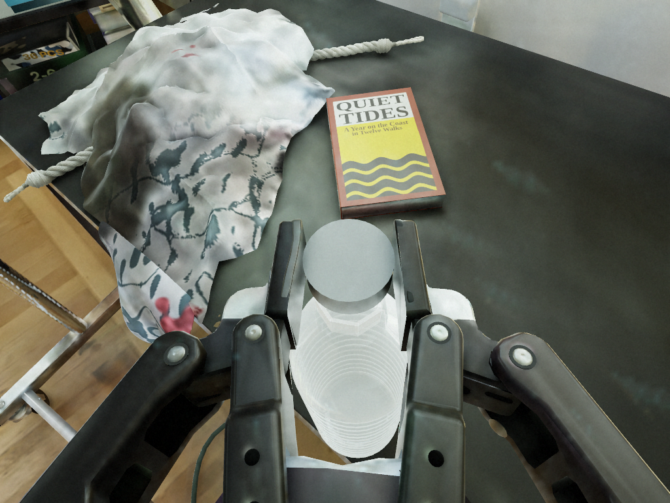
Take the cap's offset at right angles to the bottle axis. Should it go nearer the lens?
Yes
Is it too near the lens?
No
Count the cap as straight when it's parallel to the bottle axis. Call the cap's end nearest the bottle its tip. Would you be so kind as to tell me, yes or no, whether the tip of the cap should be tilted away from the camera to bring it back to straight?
No
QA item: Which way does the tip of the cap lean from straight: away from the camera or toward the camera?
The tip leans 7° away from the camera.
